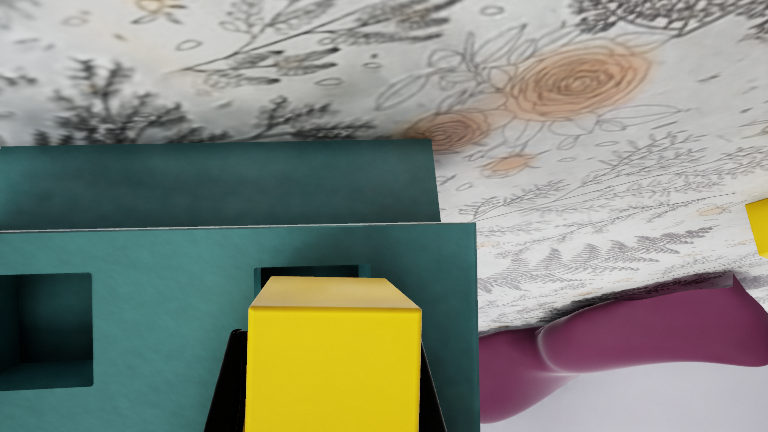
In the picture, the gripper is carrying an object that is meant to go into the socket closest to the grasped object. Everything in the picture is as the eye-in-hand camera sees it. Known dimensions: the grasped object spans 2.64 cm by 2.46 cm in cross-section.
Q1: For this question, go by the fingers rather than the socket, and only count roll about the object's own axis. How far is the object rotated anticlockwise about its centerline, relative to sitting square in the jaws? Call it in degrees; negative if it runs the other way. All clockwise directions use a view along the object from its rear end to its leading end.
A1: -0.9
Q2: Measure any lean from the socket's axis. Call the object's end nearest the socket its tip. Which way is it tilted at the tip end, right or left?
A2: right
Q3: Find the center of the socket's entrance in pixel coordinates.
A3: (313, 320)
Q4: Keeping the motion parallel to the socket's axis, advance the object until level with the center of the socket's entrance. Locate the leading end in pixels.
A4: (325, 326)
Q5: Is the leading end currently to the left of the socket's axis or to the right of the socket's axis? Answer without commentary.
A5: right
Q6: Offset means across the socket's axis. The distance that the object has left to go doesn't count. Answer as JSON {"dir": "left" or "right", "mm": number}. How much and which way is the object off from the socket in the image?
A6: {"dir": "right", "mm": 2.9}
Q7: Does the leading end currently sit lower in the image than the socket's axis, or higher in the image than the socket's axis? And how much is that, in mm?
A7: 1.4 mm lower
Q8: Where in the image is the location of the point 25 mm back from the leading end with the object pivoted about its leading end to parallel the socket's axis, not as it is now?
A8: (334, 352)
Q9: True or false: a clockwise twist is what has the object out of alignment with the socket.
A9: True
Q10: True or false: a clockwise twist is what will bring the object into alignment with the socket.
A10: False
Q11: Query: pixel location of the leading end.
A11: (327, 330)
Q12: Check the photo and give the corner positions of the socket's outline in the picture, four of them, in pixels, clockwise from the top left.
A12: (253, 267), (370, 264), (372, 371), (255, 378)
